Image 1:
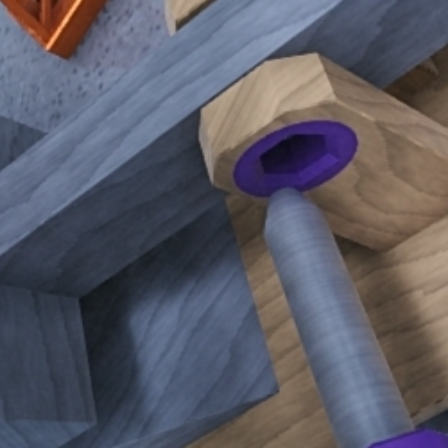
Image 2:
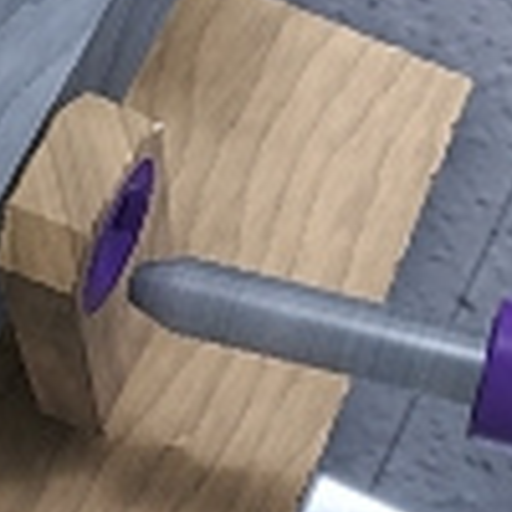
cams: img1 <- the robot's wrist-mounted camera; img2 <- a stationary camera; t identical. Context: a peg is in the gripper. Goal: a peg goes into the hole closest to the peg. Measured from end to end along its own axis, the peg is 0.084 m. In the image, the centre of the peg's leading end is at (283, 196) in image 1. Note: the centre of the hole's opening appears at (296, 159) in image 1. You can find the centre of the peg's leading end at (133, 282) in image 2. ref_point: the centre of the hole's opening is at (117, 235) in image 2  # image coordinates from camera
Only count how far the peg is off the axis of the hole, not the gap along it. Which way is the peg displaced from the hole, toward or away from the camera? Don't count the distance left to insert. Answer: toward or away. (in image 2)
toward
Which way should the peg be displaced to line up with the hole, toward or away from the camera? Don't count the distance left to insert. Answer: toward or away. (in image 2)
away
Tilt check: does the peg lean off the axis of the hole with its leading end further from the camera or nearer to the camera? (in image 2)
further
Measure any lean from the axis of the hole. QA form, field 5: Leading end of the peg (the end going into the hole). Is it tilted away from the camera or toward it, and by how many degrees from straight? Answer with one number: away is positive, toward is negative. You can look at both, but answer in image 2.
4°
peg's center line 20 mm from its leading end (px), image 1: (333, 327)
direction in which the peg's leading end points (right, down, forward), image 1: [-0.34, -0.66, 0.67]
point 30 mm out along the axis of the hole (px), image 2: (393, 347)
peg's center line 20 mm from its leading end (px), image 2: (326, 330)
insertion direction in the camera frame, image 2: [-0.92, -0.37, -0.07]
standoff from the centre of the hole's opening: 3.4 mm
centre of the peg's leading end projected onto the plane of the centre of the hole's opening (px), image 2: (100, 270)
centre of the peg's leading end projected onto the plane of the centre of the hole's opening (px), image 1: (276, 175)
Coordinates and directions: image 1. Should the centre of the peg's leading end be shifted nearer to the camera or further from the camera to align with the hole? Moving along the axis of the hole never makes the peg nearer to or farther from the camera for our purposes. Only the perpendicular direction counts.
nearer
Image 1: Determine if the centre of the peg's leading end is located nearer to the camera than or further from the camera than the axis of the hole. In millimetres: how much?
2.2 mm further
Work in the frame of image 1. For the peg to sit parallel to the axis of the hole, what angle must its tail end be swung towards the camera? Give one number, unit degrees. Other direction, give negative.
-9
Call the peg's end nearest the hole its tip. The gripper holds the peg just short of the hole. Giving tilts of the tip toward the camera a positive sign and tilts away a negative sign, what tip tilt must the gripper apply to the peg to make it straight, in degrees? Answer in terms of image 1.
+9°
